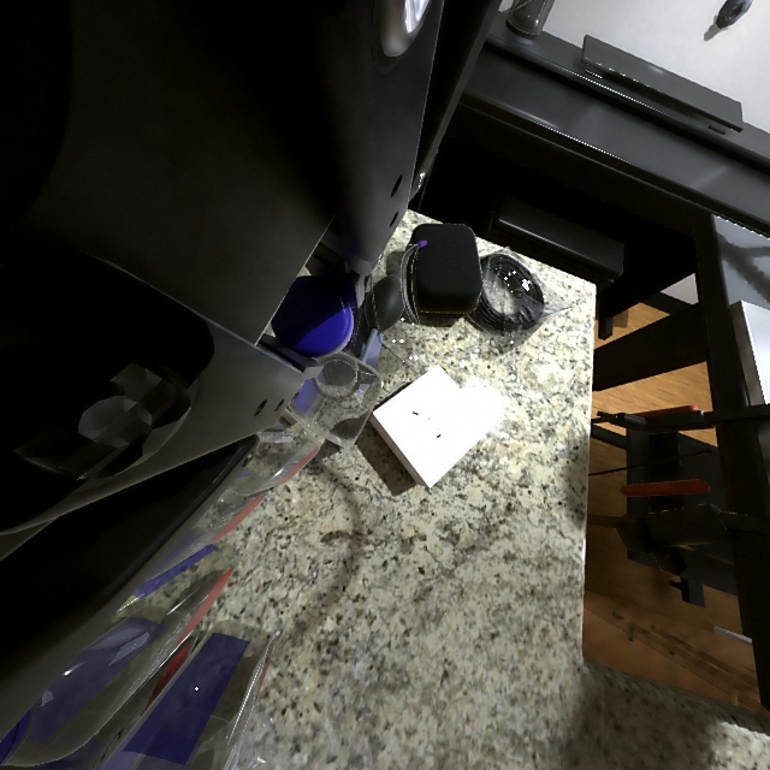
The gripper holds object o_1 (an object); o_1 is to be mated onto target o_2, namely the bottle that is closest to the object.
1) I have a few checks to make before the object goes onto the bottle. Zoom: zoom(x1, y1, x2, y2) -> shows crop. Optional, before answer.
zoom(240, 220, 410, 390)
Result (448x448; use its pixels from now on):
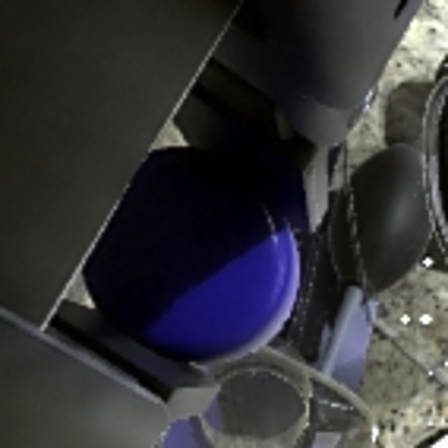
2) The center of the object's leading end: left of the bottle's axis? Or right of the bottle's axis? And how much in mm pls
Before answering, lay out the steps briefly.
Leading end at [207, 271], bottle at [252, 384]
Gap along the axis ≈ 35.7 mm
Pushed straight on, it lands at [223, 357]
Its miss has a component of 25.6 px left
Scale that way ≈ 4.65 px/mm
Offset = 25.6 / 4.65 = 5.5 mm
Final answer: 5.5 mm left
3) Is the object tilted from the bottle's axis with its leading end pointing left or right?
Right
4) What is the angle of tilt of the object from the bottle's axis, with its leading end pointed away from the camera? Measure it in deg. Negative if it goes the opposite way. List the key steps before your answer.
Leading end at [207, 271]
20 mm back along its center line: [181, 251]
If it were straight, that would be at [194, 195]
The difference has a component of 47.3 px toward the camera
At about 6.29 px/mm, that's 47.3 / 6.29 = 7.5 mm
Its top leans asin(7.5 / 20) = 22° that way, so its leading end points away from the camera
Final answer: 22
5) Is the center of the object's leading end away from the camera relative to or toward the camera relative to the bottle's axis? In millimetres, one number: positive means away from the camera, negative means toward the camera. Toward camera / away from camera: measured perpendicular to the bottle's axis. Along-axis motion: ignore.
7.0
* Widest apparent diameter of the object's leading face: 190 px
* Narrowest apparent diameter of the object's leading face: 181 px
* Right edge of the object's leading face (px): [299, 262]
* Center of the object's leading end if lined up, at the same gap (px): [246, 306]
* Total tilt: 23°
